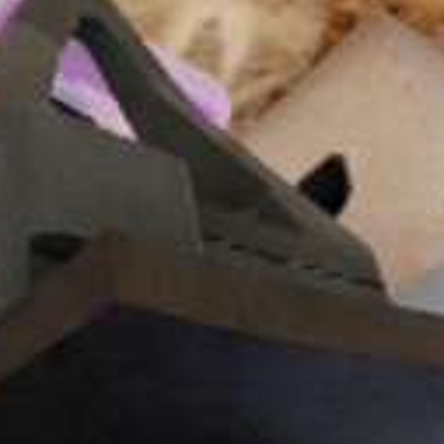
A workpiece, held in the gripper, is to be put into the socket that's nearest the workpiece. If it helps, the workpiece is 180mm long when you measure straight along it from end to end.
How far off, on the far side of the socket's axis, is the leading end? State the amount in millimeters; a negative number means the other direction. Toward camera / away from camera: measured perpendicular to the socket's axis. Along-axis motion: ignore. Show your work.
Leading end at [212, 128], socket at [318, 196]
Gap along the axis ≈ 36.4 mm
Pushed straight in, it lands at [336, 195]
Its miss has a component of 14.7 px to the near side
Scale that way ≈ 2.53 px/mm
Offset = 14.7 / 2.53 = 5.8 mm
=> -5.8
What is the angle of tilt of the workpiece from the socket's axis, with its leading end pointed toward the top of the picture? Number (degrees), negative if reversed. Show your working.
Leading end at [212, 128]
30 mm back along its center line: [91, 63]
If it were straight, that would be at [93, 58]
The difference has a component of 5.1 px toward the bottom of the picture
At about 5.12 px/mm, that's 5.1 / 5.12 = 1.0 mm
Its tail end leans asin(1.0 / 30) = 2° that way, so its leading end points toward the top of the picture
=> 2
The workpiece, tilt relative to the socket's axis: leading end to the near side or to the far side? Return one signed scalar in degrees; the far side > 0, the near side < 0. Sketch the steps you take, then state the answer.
If it were straight, the workpiece would be seen about 63° from end-on
It's seen about 62° from end-on
Its tail end leans 63 - 62 = 1° to the near side, so its leading end points to the far side
=> 1
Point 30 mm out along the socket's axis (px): [219, 143]
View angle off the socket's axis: 54 degrees
